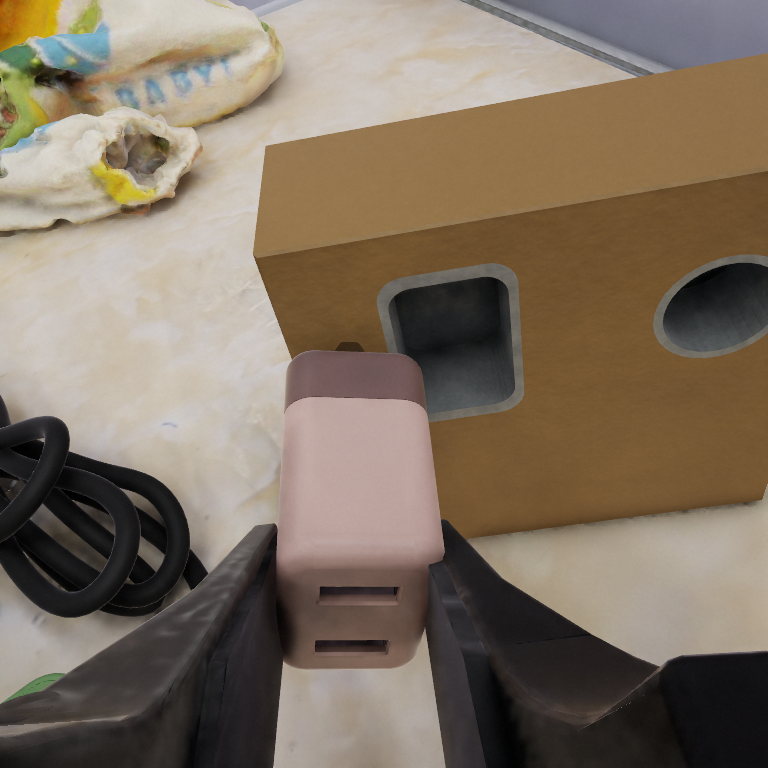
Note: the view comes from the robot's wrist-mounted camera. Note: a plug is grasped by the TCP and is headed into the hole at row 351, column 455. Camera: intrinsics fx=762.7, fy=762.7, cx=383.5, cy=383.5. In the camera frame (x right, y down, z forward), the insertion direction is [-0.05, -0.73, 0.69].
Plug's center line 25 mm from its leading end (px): (350, 451)
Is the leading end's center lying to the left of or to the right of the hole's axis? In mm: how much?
Left, 25.0 mm
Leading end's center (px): (347, 364)
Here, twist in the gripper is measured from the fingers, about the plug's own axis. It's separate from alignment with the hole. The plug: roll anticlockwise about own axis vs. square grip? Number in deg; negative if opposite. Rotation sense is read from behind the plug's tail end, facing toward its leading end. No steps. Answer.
-7.2
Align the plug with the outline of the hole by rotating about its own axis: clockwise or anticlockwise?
Anticlockwise
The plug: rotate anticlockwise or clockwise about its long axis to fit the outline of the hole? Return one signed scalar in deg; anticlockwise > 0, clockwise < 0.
+15.6
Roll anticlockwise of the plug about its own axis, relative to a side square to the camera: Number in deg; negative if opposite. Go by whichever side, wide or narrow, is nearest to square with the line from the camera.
-5.0
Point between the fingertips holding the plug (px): (349, 513)
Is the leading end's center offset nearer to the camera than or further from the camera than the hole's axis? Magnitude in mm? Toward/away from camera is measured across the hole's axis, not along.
Nearer, 7.2 mm
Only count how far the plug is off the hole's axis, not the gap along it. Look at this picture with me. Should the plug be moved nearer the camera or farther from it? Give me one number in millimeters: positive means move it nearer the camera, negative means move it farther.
-7.2 mm
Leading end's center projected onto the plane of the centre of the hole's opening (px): (347, 338)
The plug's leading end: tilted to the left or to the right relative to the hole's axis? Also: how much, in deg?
Left, 0.5°
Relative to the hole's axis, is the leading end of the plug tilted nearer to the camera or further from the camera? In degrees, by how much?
Further, 0.9°
